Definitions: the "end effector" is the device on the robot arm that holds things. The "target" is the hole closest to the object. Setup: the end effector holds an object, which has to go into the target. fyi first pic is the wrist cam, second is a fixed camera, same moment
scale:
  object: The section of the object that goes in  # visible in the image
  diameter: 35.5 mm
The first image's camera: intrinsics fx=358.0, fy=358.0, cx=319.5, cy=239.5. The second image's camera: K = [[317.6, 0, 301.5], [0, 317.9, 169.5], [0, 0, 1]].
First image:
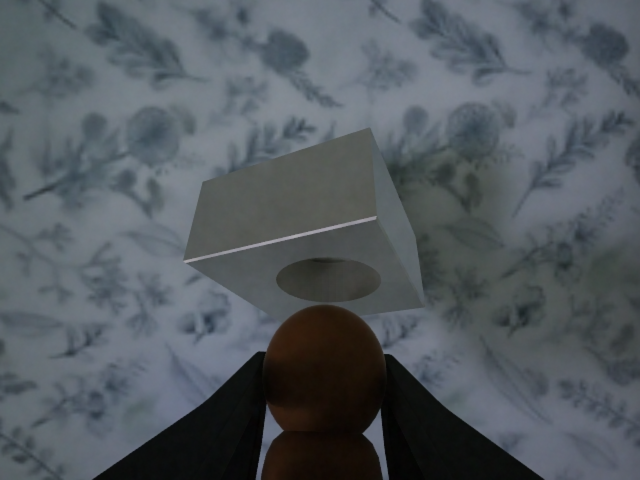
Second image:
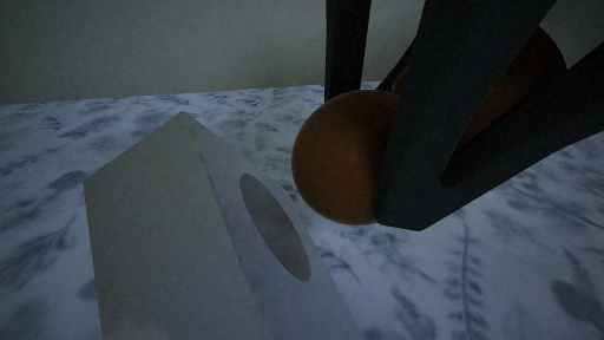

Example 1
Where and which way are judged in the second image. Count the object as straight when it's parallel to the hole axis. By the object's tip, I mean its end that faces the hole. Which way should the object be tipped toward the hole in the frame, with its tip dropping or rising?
dropping
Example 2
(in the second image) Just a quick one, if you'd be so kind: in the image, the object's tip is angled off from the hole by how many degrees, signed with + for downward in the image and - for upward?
-3°
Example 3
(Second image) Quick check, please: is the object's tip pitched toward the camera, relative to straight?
Yes
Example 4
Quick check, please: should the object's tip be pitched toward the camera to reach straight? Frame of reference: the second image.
No
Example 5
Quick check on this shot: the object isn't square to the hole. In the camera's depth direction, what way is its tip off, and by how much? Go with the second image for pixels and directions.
Toward the camera, 2°
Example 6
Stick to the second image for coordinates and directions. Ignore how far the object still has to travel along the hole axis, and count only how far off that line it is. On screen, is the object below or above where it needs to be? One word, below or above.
above
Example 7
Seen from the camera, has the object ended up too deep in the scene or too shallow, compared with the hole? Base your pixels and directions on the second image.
Too shallow
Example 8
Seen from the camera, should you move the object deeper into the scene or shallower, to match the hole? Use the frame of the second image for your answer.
Deeper
